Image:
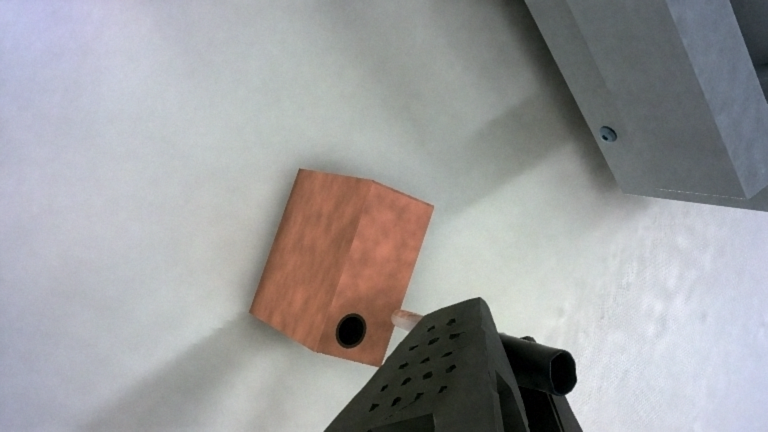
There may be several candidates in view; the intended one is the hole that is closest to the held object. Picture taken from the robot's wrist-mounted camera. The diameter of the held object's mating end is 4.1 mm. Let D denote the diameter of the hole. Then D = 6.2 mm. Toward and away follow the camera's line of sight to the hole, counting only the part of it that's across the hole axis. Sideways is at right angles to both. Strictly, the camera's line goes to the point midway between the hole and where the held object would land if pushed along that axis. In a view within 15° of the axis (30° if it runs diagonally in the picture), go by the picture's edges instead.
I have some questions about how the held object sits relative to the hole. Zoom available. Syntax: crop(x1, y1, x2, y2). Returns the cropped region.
crop(320, 240, 430, 350)
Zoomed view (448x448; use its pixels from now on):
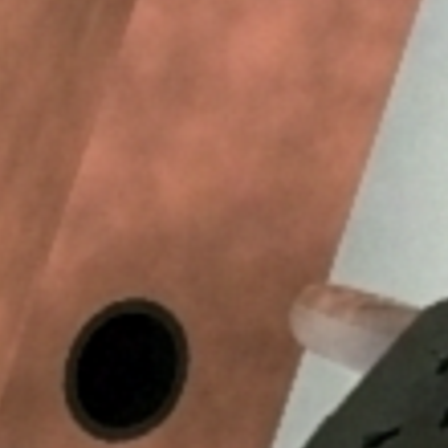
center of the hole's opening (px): (127, 370)
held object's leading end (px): (309, 314)
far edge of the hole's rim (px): (172, 390)
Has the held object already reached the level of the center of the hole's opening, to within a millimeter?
no
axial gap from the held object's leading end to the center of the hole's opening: 9.8 mm
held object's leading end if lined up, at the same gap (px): (226, 420)
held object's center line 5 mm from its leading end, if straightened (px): (366, 338)
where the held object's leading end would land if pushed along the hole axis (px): (207, 270)
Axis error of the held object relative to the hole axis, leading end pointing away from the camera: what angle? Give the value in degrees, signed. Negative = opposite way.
-1
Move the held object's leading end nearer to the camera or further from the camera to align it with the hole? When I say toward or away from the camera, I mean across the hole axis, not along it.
nearer
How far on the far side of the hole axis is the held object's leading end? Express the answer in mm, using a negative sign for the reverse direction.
2.0
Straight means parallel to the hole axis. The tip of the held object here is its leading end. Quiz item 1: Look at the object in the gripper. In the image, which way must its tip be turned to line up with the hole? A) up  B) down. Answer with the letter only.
A
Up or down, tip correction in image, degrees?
Up 5°
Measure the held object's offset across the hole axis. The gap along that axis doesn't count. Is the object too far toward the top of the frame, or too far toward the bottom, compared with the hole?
Too far toward the top
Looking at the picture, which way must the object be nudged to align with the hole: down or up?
Down
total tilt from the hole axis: 5 degrees
